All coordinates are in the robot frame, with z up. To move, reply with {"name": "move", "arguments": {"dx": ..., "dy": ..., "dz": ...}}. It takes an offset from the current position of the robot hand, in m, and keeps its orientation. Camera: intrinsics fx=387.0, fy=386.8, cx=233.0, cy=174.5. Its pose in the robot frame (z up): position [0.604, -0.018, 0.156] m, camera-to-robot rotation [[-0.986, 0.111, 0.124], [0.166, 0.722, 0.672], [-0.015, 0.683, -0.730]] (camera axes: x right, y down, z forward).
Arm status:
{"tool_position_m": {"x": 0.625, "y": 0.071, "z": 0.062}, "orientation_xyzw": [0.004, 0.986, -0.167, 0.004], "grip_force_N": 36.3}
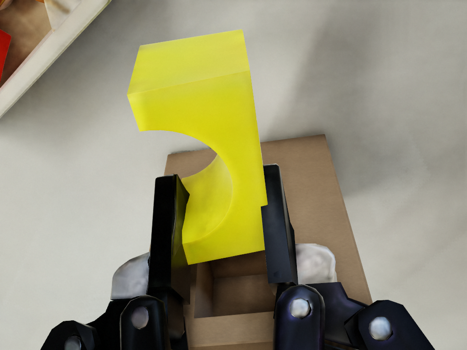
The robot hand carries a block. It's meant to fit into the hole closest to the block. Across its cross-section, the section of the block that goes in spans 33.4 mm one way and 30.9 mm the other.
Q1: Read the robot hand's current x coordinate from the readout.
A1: 0.625
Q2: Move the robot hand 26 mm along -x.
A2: {"name": "move", "arguments": {"dx": -0.026, "dy": 0.000, "dz": 0.000}}
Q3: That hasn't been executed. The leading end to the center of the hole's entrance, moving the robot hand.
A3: {"name": "move", "arguments": {"dx": 0.000, "dy": 0.018, "dz": 0.009}}
